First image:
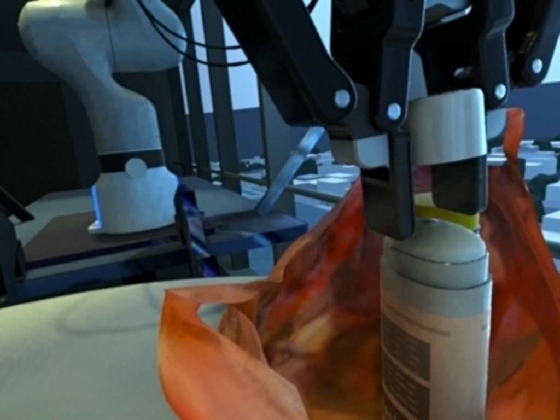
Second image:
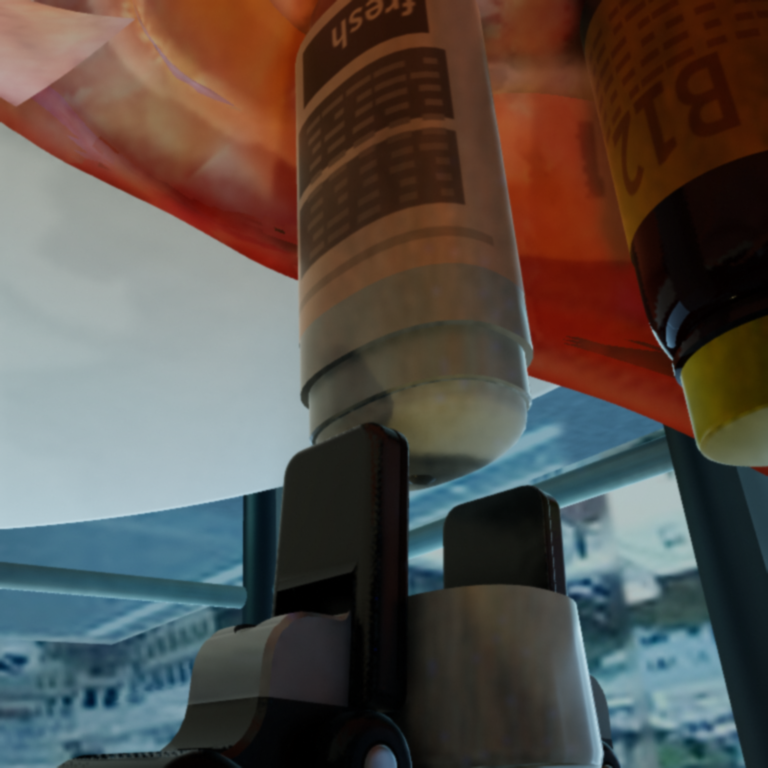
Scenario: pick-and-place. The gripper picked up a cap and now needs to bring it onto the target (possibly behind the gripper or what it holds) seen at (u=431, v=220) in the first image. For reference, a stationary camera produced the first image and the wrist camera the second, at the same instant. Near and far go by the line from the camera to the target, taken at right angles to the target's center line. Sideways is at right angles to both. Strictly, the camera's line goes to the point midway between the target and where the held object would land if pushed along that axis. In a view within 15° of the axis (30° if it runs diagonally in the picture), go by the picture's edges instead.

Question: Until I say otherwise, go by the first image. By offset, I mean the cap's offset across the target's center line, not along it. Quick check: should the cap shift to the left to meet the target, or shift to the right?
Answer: It should shift to the right.

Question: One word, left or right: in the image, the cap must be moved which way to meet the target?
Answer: right

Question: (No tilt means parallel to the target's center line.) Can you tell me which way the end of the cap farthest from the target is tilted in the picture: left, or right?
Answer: Left
